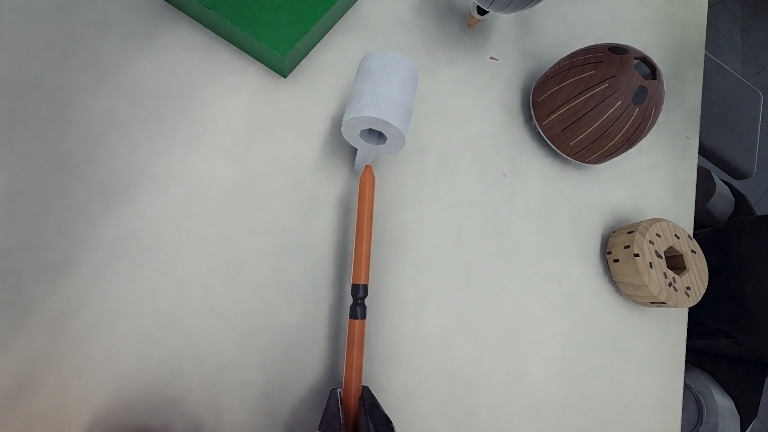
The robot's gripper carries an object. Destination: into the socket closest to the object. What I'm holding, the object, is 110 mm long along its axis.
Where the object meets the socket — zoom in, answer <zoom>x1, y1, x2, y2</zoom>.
<zoom>290, 90, 430, 230</zoom>
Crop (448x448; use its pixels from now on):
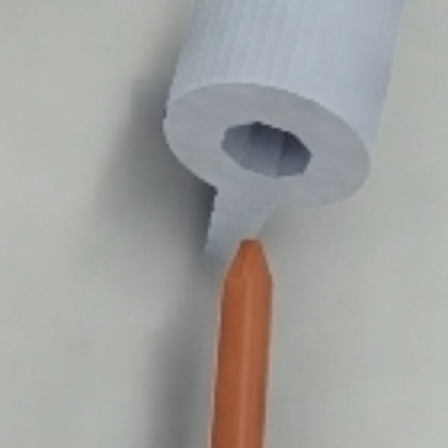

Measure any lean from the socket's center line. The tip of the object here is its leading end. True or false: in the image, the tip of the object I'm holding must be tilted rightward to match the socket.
True

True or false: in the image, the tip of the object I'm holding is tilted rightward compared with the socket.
False

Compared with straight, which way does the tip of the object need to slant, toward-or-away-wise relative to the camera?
Away from the camera

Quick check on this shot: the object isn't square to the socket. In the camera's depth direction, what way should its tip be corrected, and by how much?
Away from the camera, 6°
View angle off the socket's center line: 58°
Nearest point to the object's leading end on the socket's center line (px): [250, 218]
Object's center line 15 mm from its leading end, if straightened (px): [225, 345]
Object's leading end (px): [250, 242]
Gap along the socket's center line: 9.9 mm
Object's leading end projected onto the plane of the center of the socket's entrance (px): [266, 177]

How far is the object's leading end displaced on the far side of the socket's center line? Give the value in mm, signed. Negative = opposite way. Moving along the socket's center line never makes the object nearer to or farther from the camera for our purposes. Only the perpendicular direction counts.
6.3

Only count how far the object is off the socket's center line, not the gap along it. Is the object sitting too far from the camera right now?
Yes
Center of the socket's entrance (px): [266, 151]
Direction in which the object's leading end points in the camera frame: [0.06, -0.98, 0.20]
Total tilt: 11°
